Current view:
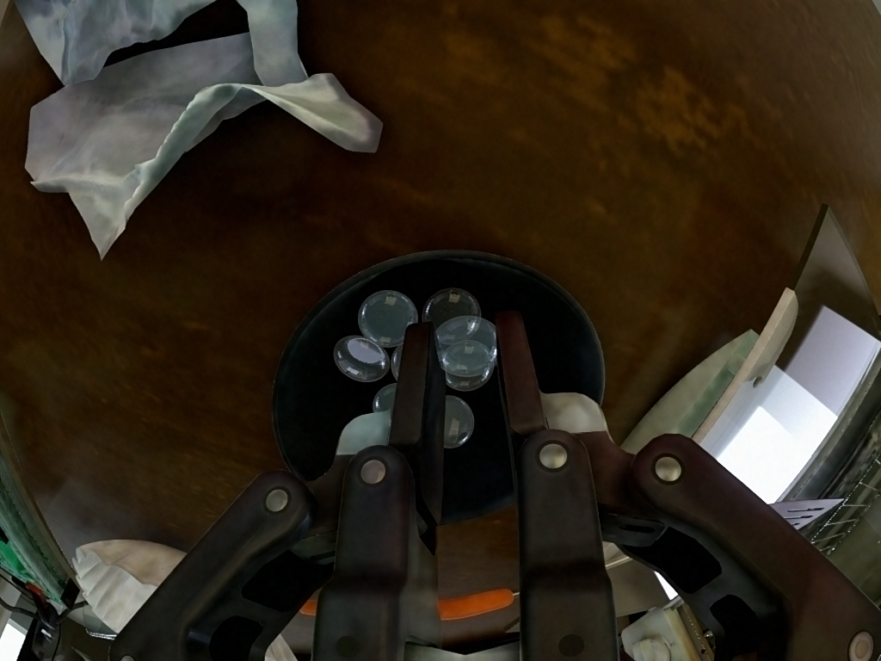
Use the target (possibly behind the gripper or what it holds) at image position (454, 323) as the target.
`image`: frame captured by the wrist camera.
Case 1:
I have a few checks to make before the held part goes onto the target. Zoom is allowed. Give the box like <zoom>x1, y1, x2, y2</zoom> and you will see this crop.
<zoom>410, 240, 530, 360</zoom>
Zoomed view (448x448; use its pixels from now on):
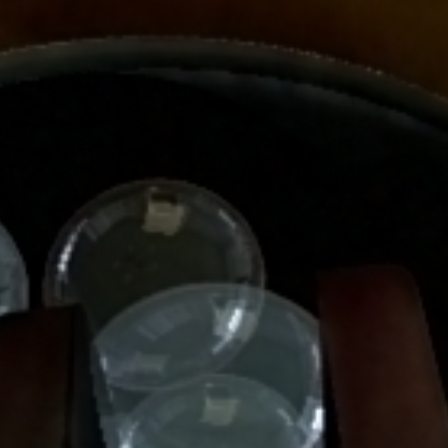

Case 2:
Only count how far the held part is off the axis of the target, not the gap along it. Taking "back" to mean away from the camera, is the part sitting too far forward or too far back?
too far forward

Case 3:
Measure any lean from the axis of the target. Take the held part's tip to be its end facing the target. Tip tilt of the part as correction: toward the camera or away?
As correction, the tip should be tilted 12° away from the camera.

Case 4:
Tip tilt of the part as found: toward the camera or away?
As found, the tip is tilted 12° toward the camera.

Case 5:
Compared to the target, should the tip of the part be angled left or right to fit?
Left.

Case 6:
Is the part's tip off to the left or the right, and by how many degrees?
The right, 12°
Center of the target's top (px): (164, 314)
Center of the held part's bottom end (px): (212, 368)
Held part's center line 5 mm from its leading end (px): (213, 416)
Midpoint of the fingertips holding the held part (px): (213, 392)
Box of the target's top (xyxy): [95, 248, 233, 375]
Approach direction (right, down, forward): [-0.11, -0.42, 0.90]
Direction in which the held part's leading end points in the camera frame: [0.03, -0.65, 0.76]
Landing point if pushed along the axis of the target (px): (178, 282)
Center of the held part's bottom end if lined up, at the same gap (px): (195, 402)
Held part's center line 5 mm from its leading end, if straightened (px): (224, 400)
